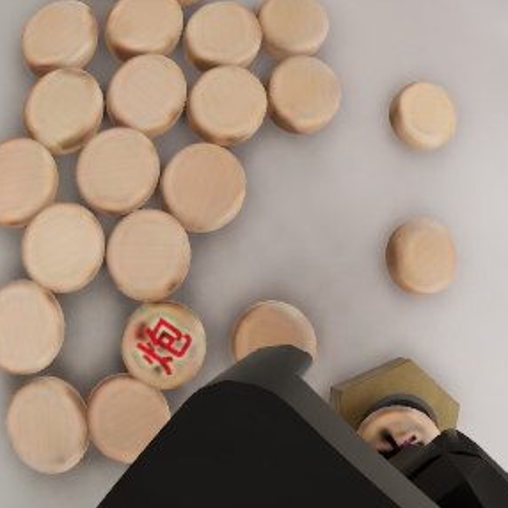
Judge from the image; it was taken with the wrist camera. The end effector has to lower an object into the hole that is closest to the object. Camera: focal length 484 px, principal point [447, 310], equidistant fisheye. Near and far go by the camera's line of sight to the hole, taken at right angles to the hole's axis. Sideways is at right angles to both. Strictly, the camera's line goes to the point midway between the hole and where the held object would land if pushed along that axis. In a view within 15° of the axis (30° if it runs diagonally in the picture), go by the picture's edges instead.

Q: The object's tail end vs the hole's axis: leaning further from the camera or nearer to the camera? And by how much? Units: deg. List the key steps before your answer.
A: Leading end at [395, 444]
10 mm back along its center line: [401, 452]
If it were straight, that would be at [410, 451]
The difference has a component of 7.4 px nearer to the camera
At about 2.75 px/mm, that's 7.4 / 2.75 = 2.7 mm
Its tail end leans asin(2.7 / 10) = 16° that way, so its leading end points further from the camera
=> Nearer, 16°

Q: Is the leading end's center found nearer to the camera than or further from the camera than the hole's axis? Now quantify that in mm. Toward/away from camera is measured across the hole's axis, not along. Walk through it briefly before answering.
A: Leading end at [395, 444], hole at [399, 438]
Gap along the axis ≈ 10.5 mm
Pushed straight in, it lands at [380, 437]
Its miss has a component of 16.8 px nearer to the camera
Scale that way ≈ 2.49 px/mm
Offset = 16.8 / 2.49 = 6.7 mm
=> Nearer, 6.7 mm

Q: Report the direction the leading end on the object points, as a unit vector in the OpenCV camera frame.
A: [-0.29, 0.03, 0.96]

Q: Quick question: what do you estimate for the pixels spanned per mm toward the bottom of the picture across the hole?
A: 2.8
